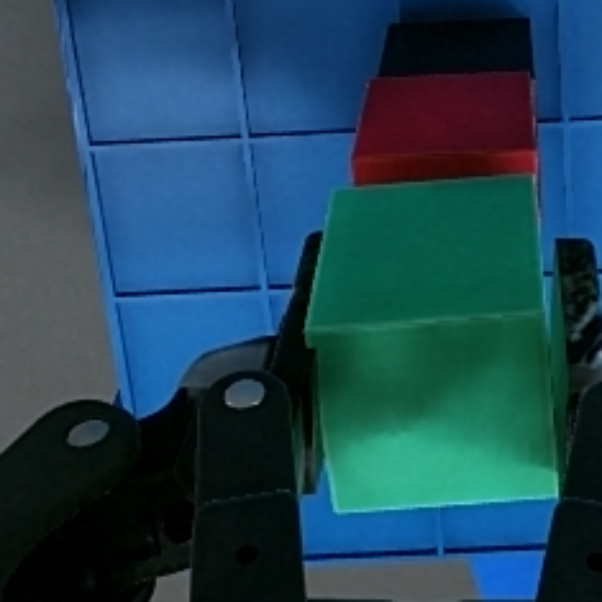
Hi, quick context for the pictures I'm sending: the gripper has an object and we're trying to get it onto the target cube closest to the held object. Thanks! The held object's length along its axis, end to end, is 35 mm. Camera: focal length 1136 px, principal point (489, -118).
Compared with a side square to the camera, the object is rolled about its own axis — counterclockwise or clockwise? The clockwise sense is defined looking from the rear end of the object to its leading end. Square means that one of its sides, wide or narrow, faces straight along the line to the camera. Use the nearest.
Counterclockwise

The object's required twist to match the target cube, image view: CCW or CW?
CW

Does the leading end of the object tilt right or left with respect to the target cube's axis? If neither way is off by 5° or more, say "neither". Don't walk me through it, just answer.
neither

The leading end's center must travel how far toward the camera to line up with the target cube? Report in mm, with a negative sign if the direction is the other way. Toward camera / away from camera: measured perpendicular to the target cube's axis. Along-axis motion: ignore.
-4

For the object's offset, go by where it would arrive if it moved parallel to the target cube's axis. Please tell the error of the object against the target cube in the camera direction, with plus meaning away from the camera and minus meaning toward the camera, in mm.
-4 mm

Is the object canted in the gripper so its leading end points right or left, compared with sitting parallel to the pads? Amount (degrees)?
Left, 1°

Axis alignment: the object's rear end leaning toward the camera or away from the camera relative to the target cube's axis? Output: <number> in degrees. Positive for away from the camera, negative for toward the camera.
4

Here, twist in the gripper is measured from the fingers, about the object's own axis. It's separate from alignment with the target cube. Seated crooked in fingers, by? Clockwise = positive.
-5°

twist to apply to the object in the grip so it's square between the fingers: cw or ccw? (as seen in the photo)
cw

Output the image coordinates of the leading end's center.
(442, 263)

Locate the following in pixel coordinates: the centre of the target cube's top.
(448, 236)

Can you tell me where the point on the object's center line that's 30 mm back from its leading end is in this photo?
(437, 392)

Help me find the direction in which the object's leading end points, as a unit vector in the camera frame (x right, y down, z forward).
[-0.01, -0.33, 0.94]

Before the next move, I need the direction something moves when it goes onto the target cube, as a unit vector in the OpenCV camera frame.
[0.00, -0.27, 0.96]

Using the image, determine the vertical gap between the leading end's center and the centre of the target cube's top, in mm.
15 mm

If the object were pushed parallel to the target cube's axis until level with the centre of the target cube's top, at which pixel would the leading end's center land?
(445, 216)
